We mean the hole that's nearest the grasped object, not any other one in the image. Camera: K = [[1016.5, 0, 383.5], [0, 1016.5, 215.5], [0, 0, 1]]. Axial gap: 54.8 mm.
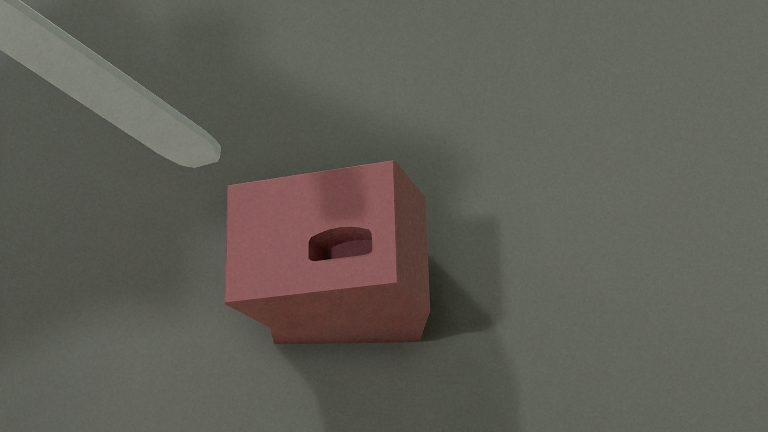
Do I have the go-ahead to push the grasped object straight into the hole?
Not yet. Swing the grasped object's rear end 11° right and 6° down in the image, pivoting on its leading end. Move the grasped object 6.9 mm right. Then slide it straight in.
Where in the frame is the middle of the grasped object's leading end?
(206, 159)
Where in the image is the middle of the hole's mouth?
(339, 242)
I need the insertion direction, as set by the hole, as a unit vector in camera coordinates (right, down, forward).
[0.31, 0.31, 0.90]
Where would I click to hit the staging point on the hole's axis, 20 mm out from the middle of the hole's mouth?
(308, 216)
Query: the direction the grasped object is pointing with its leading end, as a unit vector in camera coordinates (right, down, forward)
[0.49, 0.38, 0.78]
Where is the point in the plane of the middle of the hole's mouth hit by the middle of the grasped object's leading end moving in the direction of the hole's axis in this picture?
(312, 242)
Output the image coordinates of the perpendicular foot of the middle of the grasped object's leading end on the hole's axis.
(239, 158)
